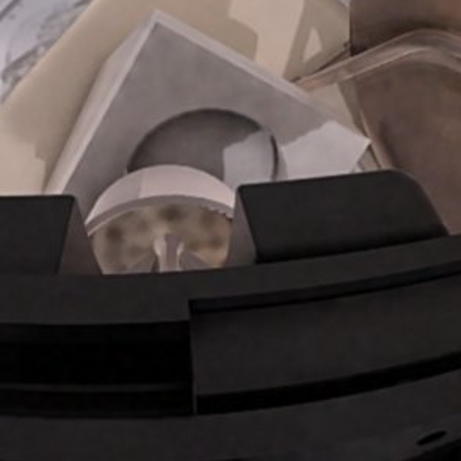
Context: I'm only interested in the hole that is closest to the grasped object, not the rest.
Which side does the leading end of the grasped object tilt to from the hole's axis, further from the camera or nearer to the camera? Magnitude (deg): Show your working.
If it were straight, the grasped object would be seen about 32° from end-on
It's seen about 30° from end-on
Its back end leans 32 - 30 = 2° nearer to the camera, so its leading end points further from the camera
=> Further, 2°
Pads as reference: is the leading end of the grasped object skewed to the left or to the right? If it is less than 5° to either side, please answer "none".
none
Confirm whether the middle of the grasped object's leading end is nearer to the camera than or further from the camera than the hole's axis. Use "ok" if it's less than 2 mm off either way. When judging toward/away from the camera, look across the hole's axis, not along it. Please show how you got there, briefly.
Leading end at [167, 239], hole at [206, 186]
Gap along the axis ≈ 19.5 mm
Pushed straight in, it lands at [166, 211]
Its miss has a component of 20.0 px further from the camera
Scale that way ≈ 2.33 px/mm
Offset = 20.0 / 2.33 = 8.6 mm
=> Further
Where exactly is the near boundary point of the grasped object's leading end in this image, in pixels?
[157, 164]
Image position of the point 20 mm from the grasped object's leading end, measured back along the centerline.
[169, 270]
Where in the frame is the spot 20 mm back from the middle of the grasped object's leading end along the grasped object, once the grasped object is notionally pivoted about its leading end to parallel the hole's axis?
[169, 272]
